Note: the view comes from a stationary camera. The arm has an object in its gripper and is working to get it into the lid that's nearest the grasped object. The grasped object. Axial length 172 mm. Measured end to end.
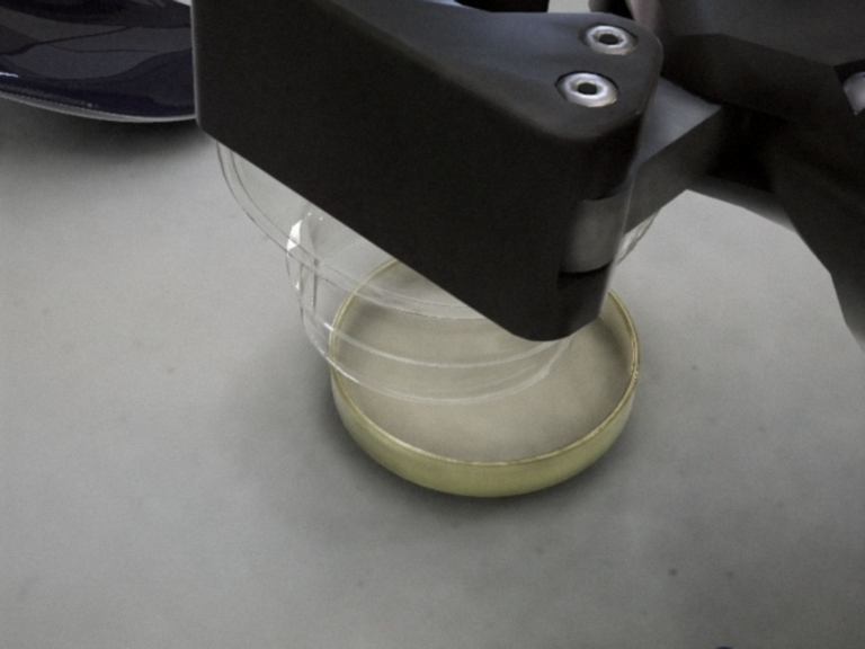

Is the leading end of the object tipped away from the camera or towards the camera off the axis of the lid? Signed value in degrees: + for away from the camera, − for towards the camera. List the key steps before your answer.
Leading end at (438, 310)
10 mm back along its center line: (442, 274)
If it were straight, that would be at (438, 277)
The difference has a component of 3.3 px away from the camera
At about 3.38 px/mm, that's 3.3 / 3.38 = 1.0 mm
Its upper end leans asin(1.0 / 10) = 6° that way, so its leading end points towards the camera
Answer: -6
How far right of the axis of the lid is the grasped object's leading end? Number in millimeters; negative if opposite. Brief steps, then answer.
Leading end at (438, 310), lid at (483, 342)
Gap along the axis ≈ 4.1 mm
Pushed straight in, it lands at (438, 323)
Its miss has a component of 45.7 px left
Scale that way ≈ 4.69 px/mm
Offset = 45.7 / 4.69 = 9.7 mm
Answer: -9.7
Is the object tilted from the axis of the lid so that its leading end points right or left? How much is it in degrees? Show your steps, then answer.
Leading end at (438, 310)
10 mm back along its center line: (442, 274)
If it were straight, that would be at (438, 277)
The difference has a component of 3.3 px right
At about 4.82 px/mm, that's 3.3 / 4.82 = 0.7 mm
Its upper end leans asin(0.7 / 10) = 4° that way, so its leading end points left
Answer: 4° left
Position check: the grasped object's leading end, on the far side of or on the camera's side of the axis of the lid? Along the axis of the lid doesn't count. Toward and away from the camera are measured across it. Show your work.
Leading end at (438, 310), lid at (483, 342)
Gap along the axis ≈ 4.1 mm
Pushed straight in, it lands at (438, 323)
Its miss has a component of 18.0 px away from the camera
Scale that way ≈ 3.43 px/mm
Offset = 18.0 / 3.43 = 5.2 mm
Answer: Far side
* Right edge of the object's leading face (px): (575, 320)
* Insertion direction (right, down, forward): [0.00, 0.69, 0.73]
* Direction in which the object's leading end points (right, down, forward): [-0.07, 0.75, 0.66]
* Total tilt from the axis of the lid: 7°
